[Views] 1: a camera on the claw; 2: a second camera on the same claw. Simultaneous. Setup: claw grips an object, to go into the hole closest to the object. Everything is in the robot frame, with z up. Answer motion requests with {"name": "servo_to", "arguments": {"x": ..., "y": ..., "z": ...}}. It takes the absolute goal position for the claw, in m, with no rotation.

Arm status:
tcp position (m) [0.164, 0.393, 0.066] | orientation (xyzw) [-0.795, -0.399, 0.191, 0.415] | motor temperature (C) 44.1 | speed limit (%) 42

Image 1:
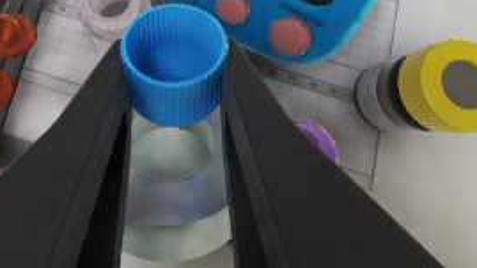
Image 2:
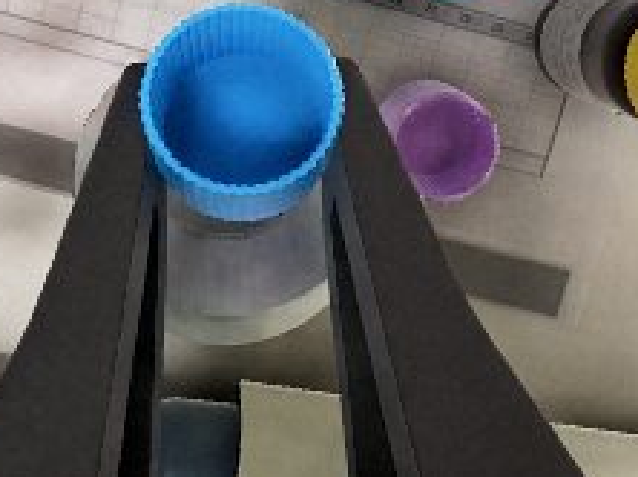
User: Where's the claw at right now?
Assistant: [0.164, 0.393, 0.066]
